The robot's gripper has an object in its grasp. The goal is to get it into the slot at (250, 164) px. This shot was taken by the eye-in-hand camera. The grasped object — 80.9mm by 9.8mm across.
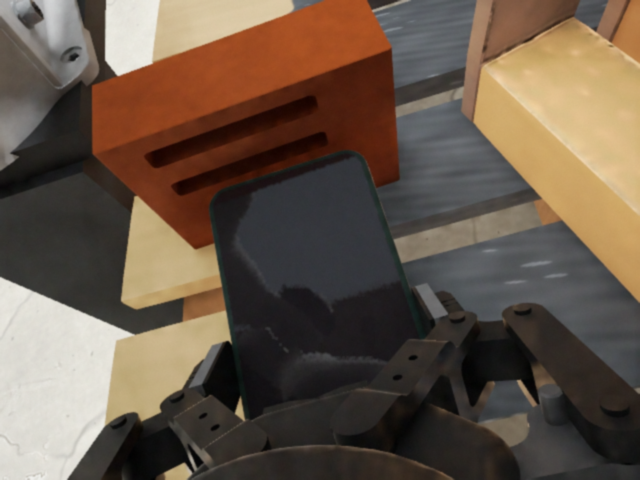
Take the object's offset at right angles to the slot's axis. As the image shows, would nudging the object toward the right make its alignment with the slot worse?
Yes

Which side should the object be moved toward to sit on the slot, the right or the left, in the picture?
left

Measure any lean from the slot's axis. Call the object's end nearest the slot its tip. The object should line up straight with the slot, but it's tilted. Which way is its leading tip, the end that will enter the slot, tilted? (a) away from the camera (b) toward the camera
b

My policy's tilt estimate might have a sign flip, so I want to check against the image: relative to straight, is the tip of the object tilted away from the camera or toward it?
The tip is tilted toward the camera.

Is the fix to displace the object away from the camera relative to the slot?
No
